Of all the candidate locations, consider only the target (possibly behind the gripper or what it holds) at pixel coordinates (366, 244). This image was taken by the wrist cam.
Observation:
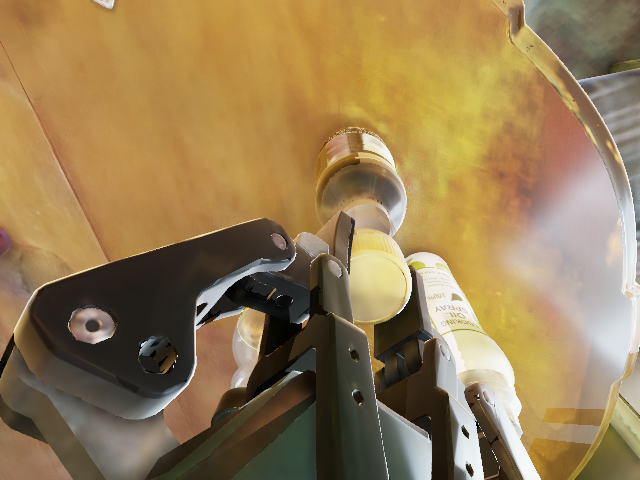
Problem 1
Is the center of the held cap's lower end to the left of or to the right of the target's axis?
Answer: left
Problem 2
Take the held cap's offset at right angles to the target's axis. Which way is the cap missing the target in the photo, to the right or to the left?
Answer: It's missing it to the left.
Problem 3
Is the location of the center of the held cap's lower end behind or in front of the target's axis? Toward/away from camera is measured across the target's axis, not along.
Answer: behind
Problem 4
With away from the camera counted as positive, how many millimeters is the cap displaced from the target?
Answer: 2.7 mm
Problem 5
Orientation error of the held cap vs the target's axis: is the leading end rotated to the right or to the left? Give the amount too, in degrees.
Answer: left, 1 degree
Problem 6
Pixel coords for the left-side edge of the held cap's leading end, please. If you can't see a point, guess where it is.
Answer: [322, 272]
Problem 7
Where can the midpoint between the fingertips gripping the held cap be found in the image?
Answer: [365, 255]
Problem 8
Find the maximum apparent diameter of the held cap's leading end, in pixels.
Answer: 81 px
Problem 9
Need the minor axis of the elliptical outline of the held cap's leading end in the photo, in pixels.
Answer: 71 px
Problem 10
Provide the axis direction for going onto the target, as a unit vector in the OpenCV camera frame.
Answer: [0.05, -0.39, 0.92]
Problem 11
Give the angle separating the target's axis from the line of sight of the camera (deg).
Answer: 24 degrees
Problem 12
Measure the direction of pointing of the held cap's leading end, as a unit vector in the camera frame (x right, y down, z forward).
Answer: [0.03, -0.38, 0.93]
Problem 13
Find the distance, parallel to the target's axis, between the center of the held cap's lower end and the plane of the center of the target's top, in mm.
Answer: 15.2 mm
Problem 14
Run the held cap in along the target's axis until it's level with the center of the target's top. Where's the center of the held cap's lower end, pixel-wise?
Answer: [360, 250]
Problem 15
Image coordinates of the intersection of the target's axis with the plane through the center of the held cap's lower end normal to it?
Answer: [369, 258]
